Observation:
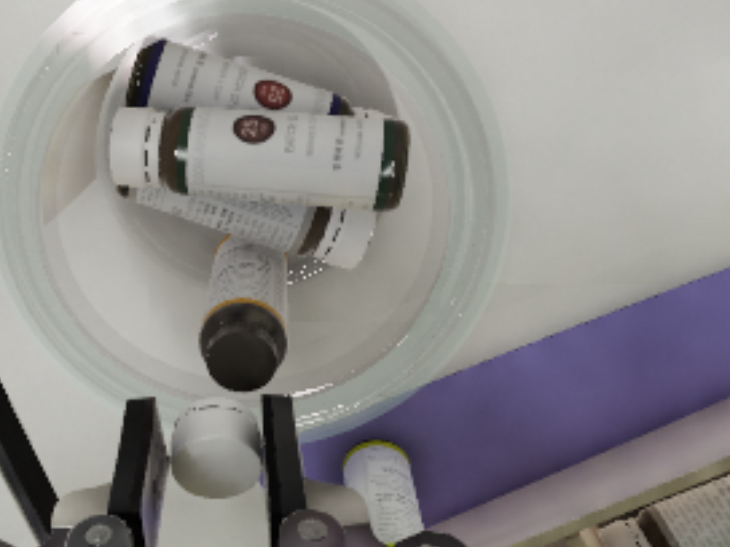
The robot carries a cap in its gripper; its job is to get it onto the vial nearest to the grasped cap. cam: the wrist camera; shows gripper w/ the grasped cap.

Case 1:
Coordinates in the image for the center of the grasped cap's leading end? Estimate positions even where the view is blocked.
(216, 428)
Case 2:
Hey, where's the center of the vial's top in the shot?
(241, 362)
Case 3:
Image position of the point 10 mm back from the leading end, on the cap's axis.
(216, 458)
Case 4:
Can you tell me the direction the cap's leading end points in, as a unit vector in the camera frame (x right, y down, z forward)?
[0.03, -0.59, 0.81]
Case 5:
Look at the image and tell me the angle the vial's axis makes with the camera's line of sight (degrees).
30.8
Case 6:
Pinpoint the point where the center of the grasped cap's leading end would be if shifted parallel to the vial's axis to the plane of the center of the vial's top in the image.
(221, 390)
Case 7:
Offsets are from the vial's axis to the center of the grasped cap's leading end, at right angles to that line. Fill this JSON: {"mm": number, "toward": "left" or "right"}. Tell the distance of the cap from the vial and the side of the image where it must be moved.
{"mm": 4.3, "toward": "right"}
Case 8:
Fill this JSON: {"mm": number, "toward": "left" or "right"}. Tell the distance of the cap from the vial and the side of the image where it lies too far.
{"mm": 4.3, "toward": "left"}
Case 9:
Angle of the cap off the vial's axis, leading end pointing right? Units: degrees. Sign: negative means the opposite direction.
-5.4
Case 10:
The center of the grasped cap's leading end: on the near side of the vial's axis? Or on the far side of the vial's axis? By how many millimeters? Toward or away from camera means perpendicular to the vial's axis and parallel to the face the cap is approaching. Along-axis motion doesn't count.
9.2 mm to the far side
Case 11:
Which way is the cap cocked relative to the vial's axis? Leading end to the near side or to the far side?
Near side
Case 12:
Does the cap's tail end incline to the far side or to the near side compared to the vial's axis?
Far side
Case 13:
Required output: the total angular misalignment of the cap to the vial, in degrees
10.2
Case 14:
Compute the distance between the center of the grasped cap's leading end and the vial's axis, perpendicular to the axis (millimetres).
10.2
